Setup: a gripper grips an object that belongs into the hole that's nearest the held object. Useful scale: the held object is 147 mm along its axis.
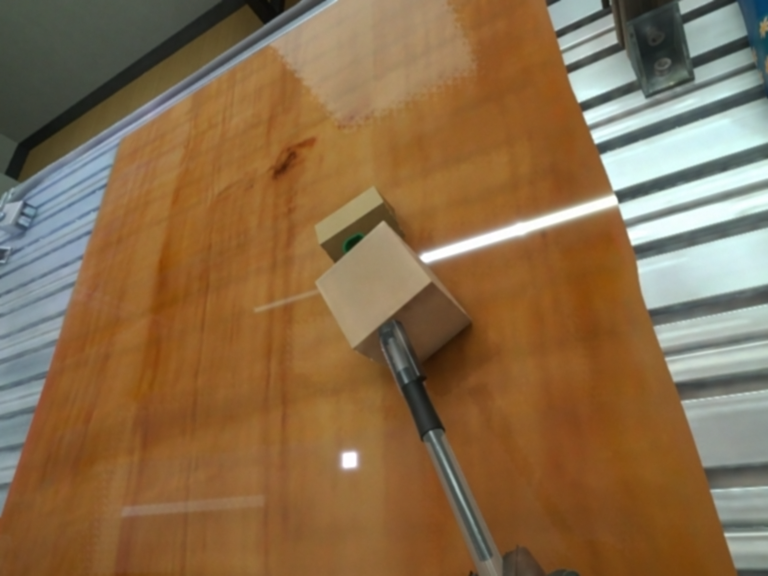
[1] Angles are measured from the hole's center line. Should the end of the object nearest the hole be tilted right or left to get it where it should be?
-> right
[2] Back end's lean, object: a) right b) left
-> a
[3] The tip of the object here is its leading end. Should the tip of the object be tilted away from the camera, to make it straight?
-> Yes
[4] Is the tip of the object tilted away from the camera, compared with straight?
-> No
